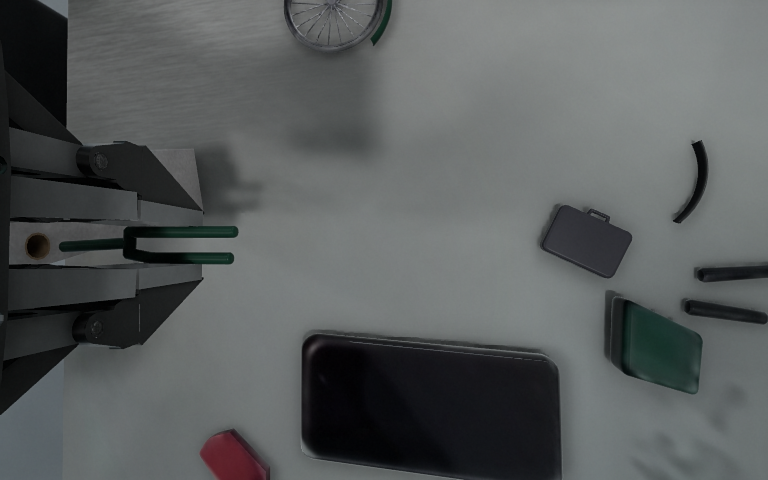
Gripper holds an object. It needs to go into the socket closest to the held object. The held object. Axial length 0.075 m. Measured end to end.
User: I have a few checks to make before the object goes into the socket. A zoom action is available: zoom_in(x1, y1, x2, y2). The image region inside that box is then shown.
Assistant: zoom_in(0, 170, 150, 320)
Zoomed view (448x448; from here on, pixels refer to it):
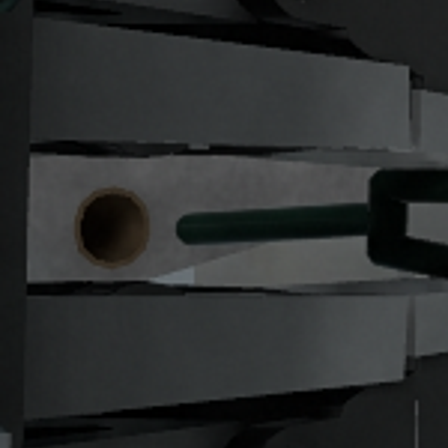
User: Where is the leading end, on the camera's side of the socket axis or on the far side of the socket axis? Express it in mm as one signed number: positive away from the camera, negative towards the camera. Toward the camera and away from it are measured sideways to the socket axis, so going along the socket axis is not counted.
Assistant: -1.6
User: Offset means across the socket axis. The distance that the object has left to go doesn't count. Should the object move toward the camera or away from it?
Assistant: away
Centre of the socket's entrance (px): x=113, y=227
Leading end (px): x=186, y=229
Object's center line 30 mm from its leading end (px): x=384, y=227
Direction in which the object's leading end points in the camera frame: [-0.99, 0.01, 0.16]
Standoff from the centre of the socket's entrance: 13.1 mm
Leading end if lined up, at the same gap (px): x=197, y=226
